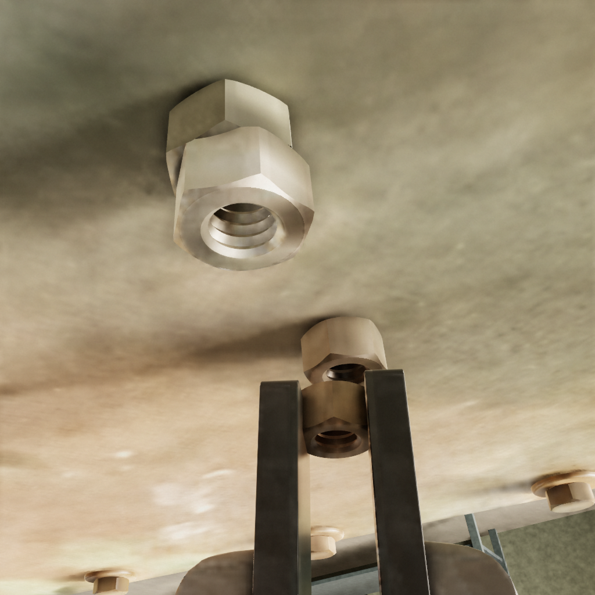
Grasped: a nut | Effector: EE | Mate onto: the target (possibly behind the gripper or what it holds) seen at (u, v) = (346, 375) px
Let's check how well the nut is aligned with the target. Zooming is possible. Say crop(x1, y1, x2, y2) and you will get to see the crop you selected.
crop(240, 260, 460, 480)
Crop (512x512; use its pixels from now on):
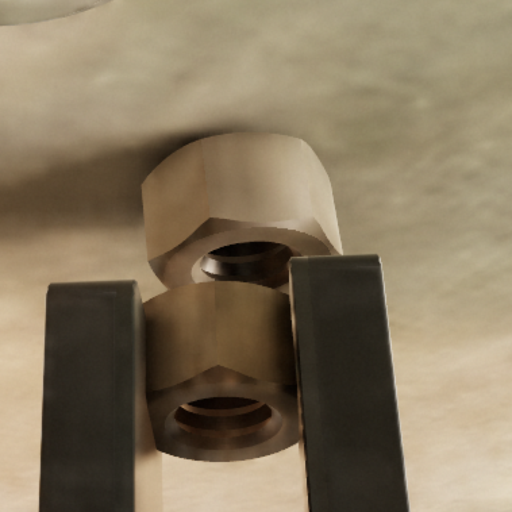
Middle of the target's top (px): [247, 269]
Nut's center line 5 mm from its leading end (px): [221, 380]
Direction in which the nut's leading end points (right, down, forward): [0.00, -0.77, 0.64]
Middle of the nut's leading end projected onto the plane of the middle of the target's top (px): [215, 291]
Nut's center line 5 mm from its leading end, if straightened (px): [225, 382]
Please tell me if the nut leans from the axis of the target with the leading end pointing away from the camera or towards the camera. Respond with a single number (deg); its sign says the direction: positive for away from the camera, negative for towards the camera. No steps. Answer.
5
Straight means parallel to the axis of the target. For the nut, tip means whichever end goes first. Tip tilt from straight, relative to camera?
5° away from the camera.
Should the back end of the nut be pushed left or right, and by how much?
Right, 3°
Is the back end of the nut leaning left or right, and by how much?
Left, 3°
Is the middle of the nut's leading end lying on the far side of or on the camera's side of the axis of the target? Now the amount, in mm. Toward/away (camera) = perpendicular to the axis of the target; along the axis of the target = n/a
3.3 mm to the far side
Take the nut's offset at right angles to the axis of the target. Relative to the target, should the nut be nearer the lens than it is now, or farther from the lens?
Nearer
